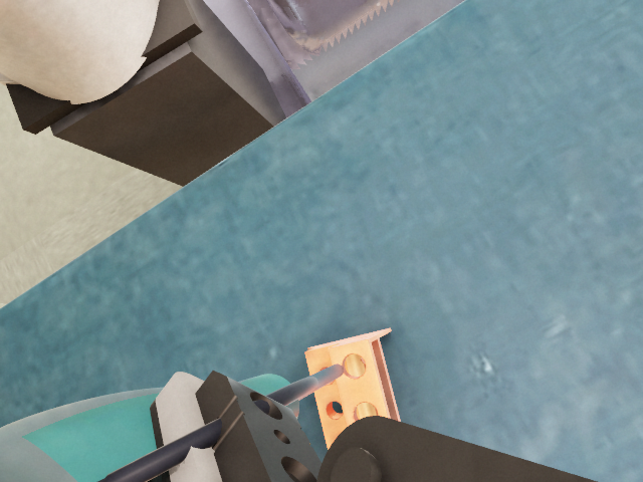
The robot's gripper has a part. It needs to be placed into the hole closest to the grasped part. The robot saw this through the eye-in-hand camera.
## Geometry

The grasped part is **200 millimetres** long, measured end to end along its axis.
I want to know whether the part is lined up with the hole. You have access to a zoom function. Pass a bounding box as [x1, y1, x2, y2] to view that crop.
[300, 300, 410, 410]
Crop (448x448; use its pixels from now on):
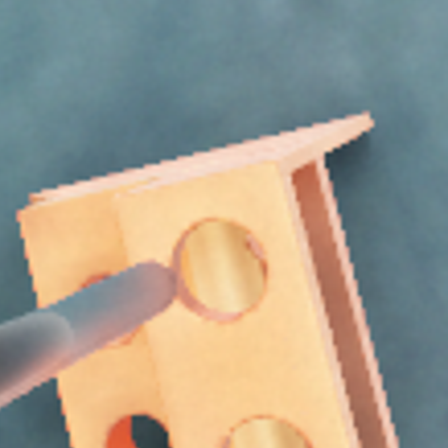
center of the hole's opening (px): [217, 270]
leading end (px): [169, 278]
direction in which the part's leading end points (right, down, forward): [0.26, 0.11, 0.96]
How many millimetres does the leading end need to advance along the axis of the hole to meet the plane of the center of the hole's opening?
Unclear when looking along the axis: about 28 to 58 mm. A look from the side would help.
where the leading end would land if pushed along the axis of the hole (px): [230, 239]
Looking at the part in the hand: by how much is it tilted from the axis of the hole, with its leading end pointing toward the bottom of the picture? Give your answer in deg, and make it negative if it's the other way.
0.8
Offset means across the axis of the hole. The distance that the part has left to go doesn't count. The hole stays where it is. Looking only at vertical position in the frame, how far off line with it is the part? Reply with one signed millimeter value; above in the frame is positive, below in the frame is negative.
+3.9 mm
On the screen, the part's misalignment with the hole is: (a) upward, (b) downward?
(a) upward
